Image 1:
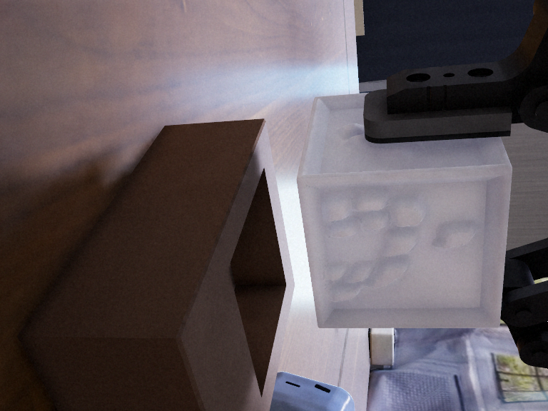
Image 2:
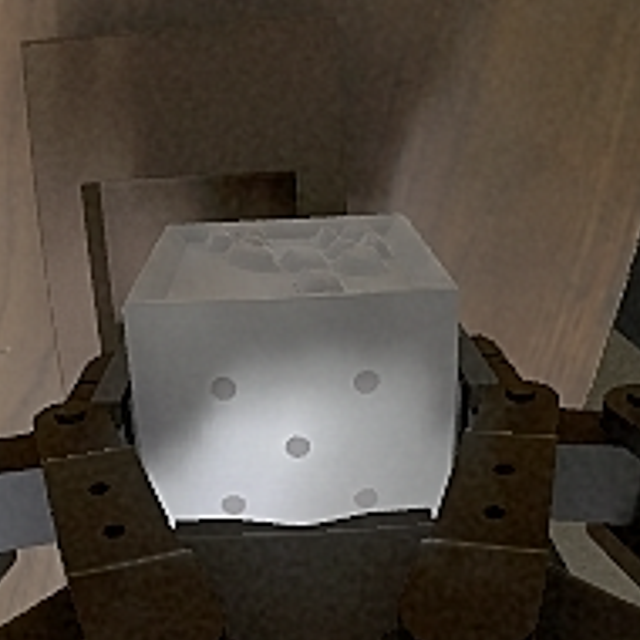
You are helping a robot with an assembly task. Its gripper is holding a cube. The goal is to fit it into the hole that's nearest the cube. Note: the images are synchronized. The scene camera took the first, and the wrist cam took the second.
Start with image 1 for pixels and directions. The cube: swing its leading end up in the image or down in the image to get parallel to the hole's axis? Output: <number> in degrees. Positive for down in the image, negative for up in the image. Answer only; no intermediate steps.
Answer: -0.5
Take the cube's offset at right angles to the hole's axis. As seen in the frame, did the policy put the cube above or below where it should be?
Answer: Above
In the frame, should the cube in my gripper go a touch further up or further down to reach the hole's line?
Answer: down
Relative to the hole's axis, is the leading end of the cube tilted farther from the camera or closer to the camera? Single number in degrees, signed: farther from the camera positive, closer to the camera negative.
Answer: -1.3
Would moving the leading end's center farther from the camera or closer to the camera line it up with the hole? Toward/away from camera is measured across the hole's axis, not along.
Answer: Farther
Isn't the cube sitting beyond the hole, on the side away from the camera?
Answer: No
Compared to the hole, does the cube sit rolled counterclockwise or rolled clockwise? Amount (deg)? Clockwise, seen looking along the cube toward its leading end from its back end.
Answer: 0.7° clockwise
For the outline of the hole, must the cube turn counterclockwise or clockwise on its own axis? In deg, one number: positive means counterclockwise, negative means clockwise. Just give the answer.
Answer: 0.7
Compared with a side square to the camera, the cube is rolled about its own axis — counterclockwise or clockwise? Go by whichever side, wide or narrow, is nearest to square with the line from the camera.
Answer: Counterclockwise
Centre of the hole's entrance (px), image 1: (262, 278)
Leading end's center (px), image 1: (315, 207)
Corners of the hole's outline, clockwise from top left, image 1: (264, 166), (286, 285), (261, 398), (228, 267)
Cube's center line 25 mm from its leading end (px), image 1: (396, 204)
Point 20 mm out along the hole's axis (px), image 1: (322, 277)
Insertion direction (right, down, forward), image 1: [-0.97, 0.04, 0.22]
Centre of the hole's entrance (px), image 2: (196, 282)
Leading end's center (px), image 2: (290, 331)
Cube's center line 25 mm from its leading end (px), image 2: (293, 377)
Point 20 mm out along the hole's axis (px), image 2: (188, 307)
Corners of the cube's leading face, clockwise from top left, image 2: (165, 224), (404, 213), (403, 424), (185, 435)
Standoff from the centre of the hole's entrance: 20 mm
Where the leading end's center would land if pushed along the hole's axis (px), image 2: (287, 303)
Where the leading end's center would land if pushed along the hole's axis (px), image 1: (255, 210)
